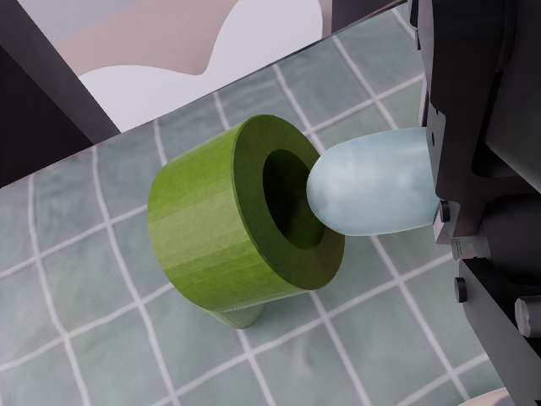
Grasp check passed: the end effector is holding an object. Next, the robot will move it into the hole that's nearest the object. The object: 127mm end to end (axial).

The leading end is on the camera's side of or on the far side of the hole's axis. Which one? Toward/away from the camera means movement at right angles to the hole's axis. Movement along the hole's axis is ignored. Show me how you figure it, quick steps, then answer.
Leading end at (309, 196), hole at (295, 198)
Gap along the axis ≈ 4.1 mm
Pushed straight in, it lands at (299, 200)
Its miss has a component of 3.0 px away from the camera
Scale that way ≈ 1.55 px/mm
Offset = 3.0 / 1.55 = 1.9 mm
Answer: Far side
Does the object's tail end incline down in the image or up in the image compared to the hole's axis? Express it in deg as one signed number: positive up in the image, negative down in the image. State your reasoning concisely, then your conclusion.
Leading end at (309, 196)
30 mm back along its center line: (398, 180)
If it were straight, that would be at (389, 165)
The difference has a component of 17.0 px down in the image
At about 3.27 px/mm, that's 17.0 / 3.27 = 5.2 mm
Its tail end leans asin(5.2 / 30) = 10° that way, so its leading end points up in the image
Answer: -10
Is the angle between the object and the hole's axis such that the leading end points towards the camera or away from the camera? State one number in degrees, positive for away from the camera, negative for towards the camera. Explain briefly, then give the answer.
If it were straight, the object would be seen about 60° from end-on
It's seen about 69° from end-on
Its tail end leans 69 - 60 = 9° away from the camera, so its leading end points towards the camera
Answer: -9
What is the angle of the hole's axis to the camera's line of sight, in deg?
58
